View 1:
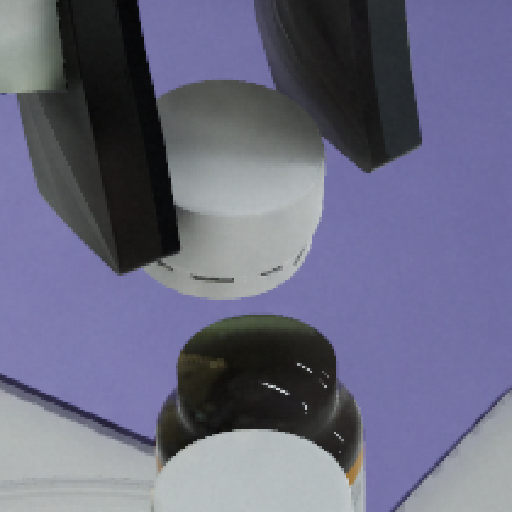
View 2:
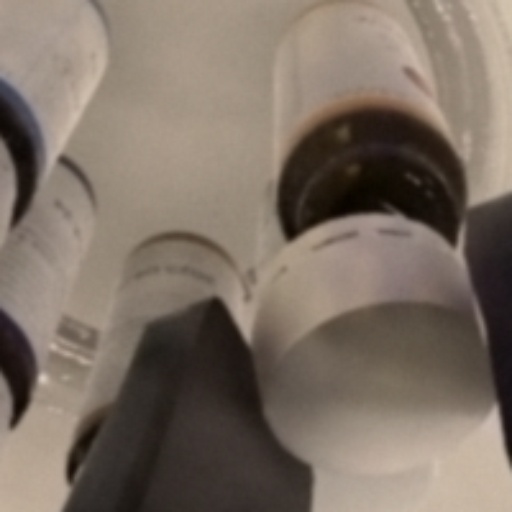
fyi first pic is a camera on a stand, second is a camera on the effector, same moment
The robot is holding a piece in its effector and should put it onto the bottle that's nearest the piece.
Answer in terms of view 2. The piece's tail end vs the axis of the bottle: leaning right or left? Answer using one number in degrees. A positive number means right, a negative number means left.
4

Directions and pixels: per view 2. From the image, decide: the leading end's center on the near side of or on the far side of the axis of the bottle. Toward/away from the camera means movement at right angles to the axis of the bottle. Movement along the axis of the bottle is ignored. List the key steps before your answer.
View 2: leading end at x=361, y=301, bottle at x=379, y=236
View 1: leading end at x=218, y=231, bottle at x=256, y=365
Let g be the gap along the axis, d the offset away from view 2's camera, and s the offset to the right in view 2
s ≈ -3.1 mm
In view 2 it looks 5.9 mm out along the axis: 0.46 g + 0.89 d + 0.03 s = 5.9
In view 1 it looks 15.0 mm out along the axis: 0.75 g - 0.64 d + 0.17 s = 15.0
Solving: g = 18.4 mm, d = -2.8 mm
Answer: near side

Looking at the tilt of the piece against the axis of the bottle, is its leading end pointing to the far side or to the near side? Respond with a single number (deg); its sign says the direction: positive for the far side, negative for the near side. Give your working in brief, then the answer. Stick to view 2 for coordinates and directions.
If it were straight, the piece would be seen about 31° from end-on
It's seen about 39° from end-on
Its tail end leans 39 - 31 = 8° to the far side, so its leading end points to the near side
Answer: -8

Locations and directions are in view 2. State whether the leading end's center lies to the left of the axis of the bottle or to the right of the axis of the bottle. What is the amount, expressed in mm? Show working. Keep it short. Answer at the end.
Leading end at x=361, y=301, bottle at x=379, y=236
Gap along the axis ≈ 18.4 mm
Pushed straight on, it lands at x=348, y=219
Its miss has a component of 27.5 px left
Scale that way ≈ 8.83 px/mm
Offset = 27.5 / 8.83 = 3.1 mm
Answer: 3.1 mm left
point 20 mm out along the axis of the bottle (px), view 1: x=251, y=229
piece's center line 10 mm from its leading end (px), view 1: x=224, y=168
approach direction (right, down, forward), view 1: [0.13, 0.71, 0.69]
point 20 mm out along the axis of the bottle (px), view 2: x=398, y=328
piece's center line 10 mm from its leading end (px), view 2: x=379, y=370
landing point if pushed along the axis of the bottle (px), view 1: x=223, y=356

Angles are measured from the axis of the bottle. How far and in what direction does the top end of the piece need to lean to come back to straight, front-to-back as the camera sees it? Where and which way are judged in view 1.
8° away from the camera
